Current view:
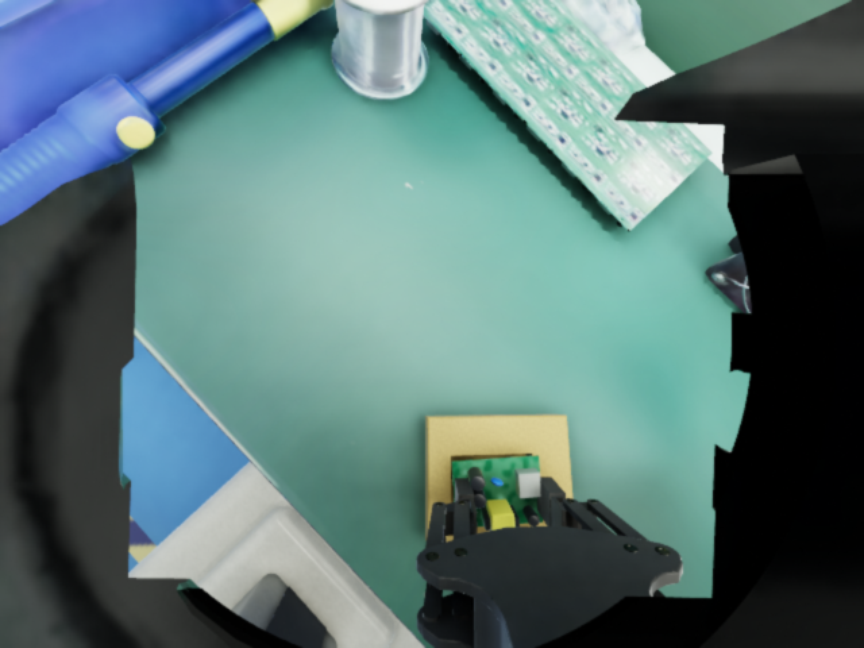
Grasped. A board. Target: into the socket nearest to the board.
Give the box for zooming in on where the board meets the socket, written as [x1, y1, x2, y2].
[380, 420, 560, 600]
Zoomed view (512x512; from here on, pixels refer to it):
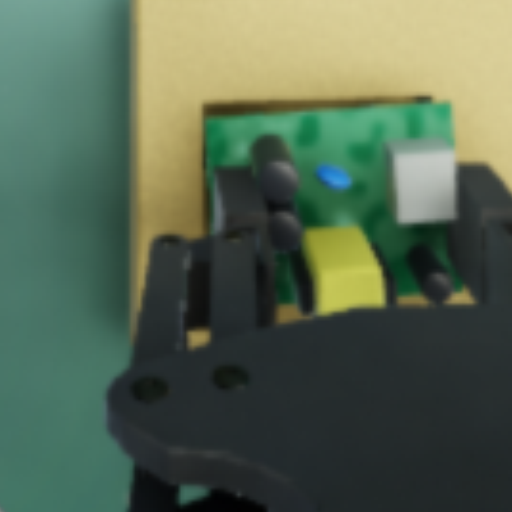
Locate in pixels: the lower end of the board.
[333, 203]
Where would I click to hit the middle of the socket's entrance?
[322, 195]
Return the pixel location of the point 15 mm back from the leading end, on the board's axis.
[350, 240]
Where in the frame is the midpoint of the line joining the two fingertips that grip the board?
[353, 216]
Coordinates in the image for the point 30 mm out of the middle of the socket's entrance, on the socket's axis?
[373, 240]
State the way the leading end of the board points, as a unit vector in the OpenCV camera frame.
[-0.02, 0.02, 1.00]
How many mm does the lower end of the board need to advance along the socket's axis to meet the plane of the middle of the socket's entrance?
7.5 mm
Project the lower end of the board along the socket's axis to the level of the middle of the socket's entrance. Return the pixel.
[321, 193]
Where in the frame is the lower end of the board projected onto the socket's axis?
[334, 205]
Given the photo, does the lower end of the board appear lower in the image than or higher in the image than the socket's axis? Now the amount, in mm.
Higher, 0.5 mm
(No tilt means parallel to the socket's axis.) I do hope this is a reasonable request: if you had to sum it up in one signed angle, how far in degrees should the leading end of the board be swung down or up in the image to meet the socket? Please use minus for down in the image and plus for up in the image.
-10°
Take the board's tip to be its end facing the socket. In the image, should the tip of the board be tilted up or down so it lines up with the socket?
down
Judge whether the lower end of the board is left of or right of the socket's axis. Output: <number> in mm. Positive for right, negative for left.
-0.2
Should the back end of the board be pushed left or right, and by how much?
Right, 6°
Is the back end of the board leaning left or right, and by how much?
Left, 6°
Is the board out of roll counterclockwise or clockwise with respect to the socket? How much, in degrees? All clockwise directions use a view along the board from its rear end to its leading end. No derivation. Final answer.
Counterclockwise, 4 degrees
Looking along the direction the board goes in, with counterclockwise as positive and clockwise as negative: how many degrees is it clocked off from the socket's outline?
4°
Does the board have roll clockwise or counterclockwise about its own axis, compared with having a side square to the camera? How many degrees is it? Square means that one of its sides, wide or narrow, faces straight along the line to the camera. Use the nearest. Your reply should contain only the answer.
Clockwise, 21 degrees
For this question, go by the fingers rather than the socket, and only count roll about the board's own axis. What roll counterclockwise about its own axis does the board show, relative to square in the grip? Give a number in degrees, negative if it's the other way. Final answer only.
3
